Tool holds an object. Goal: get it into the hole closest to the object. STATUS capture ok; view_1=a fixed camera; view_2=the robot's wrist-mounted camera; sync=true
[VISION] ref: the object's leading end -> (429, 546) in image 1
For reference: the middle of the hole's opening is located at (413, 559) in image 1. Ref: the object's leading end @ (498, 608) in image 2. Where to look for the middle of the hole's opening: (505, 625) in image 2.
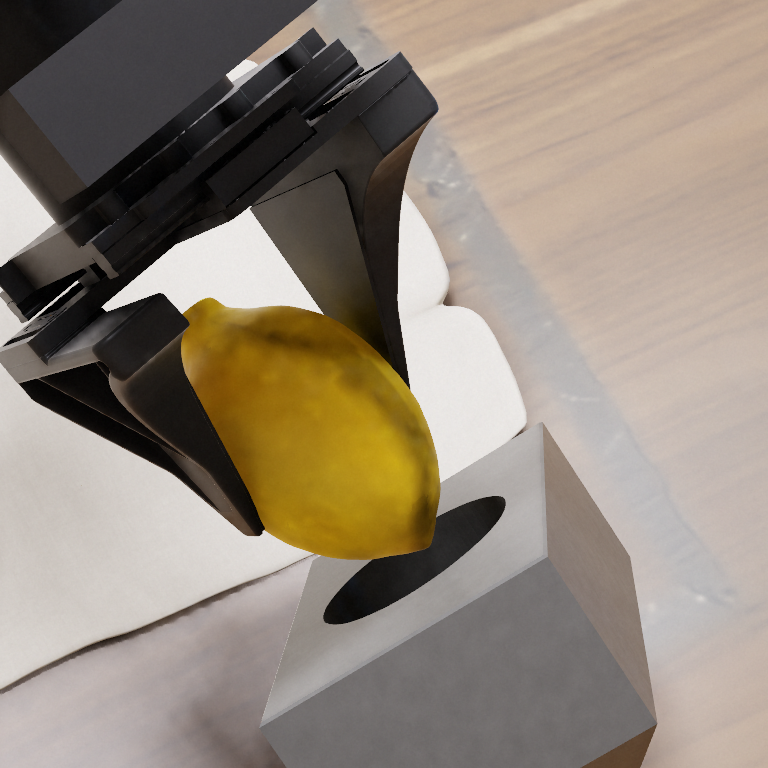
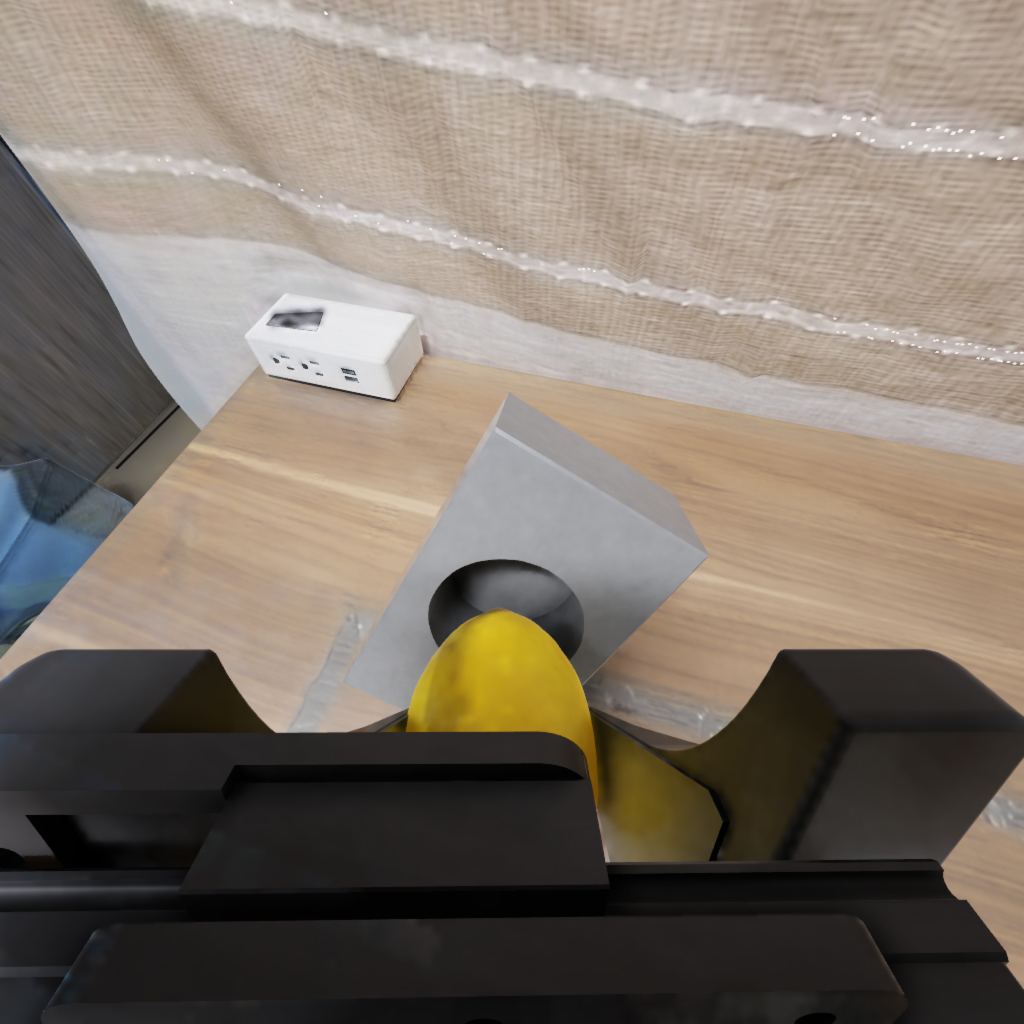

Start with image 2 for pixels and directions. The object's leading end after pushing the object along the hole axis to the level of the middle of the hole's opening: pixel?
(499, 603)
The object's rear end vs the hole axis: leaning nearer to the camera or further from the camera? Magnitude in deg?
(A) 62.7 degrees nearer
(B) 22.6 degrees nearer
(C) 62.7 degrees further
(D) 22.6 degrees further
D
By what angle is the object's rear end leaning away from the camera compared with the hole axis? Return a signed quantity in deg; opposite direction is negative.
22.6
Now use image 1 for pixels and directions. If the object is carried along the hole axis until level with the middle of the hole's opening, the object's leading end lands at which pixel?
(434, 554)
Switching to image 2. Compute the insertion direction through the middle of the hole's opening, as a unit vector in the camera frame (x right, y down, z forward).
[0.08, -0.45, 0.89]
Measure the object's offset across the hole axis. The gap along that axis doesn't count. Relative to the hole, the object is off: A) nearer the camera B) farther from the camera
A
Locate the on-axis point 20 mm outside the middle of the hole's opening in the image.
(500, 663)
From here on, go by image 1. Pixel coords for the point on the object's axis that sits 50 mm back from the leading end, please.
(301, 423)
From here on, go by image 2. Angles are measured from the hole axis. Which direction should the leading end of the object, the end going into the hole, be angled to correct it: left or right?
right
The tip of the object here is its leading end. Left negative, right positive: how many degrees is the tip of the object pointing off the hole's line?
-7.8°
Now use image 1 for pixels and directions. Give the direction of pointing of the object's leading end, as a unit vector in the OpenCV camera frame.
[0.71, 0.68, -0.19]
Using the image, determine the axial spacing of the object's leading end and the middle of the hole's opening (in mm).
2.7 mm
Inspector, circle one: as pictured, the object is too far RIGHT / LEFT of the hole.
Right
